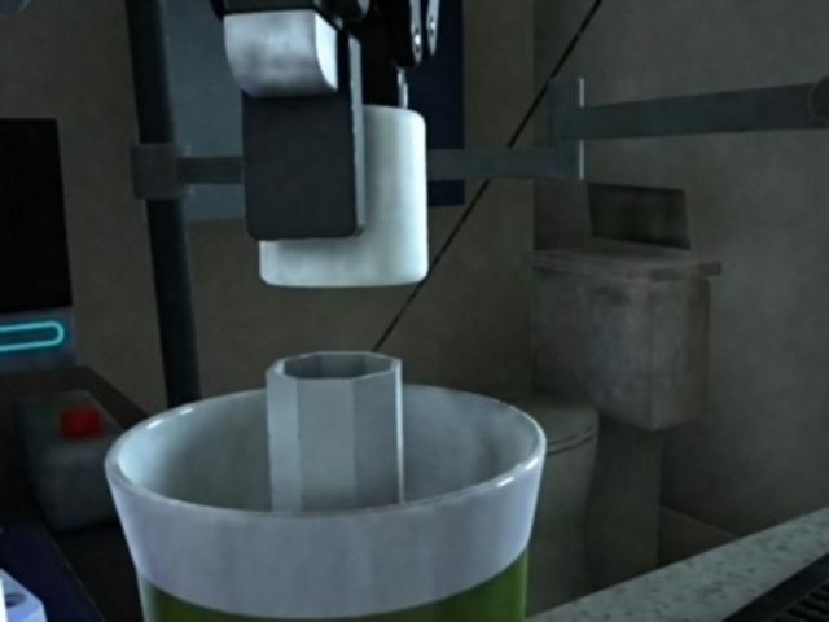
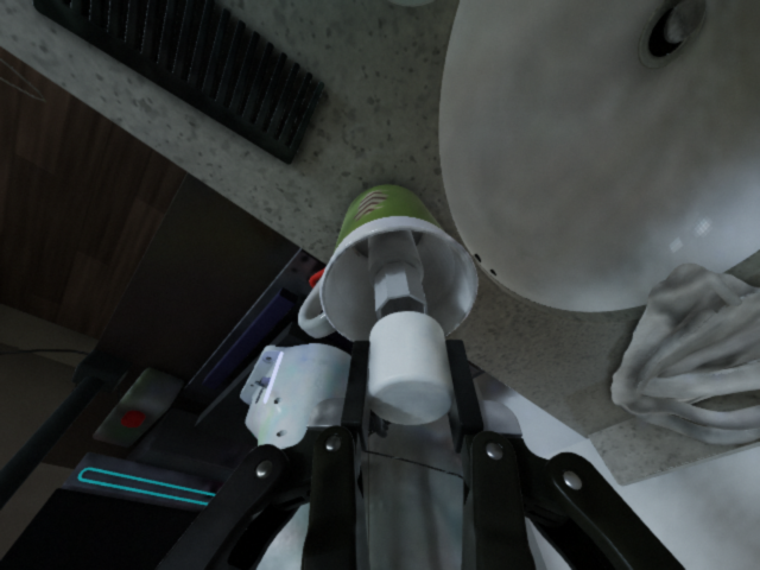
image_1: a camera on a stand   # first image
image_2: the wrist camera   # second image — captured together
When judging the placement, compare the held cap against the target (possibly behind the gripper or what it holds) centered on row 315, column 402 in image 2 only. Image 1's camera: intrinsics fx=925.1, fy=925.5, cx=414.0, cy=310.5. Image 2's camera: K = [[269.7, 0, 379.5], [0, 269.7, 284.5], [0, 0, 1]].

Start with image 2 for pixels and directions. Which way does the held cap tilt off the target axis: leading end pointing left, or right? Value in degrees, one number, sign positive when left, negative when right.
-4

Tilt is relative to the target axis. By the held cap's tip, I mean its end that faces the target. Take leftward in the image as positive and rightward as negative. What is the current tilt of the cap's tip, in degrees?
-4°
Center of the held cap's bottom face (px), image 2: (406, 336)
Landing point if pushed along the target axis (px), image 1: (347, 365)
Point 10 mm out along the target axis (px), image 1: (332, 318)
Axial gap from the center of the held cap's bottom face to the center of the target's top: 17.8 mm
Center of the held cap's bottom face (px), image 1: (344, 281)
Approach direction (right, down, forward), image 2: [-0.04, -0.59, 0.81]
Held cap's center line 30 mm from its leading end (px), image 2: (409, 394)
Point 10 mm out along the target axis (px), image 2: (404, 328)

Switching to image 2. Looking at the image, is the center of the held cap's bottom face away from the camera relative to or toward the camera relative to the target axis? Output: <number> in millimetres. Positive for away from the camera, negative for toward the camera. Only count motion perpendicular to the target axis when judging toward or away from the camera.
-2.9

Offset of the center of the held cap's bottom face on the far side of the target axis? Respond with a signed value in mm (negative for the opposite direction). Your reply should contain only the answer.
-2.9
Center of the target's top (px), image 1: (334, 365)
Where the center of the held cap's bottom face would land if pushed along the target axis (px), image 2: (402, 311)
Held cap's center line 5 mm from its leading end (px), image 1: (344, 257)

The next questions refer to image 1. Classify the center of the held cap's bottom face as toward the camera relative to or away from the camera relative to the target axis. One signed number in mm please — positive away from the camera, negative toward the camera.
-0.9

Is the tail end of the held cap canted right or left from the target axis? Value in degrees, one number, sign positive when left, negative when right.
-1
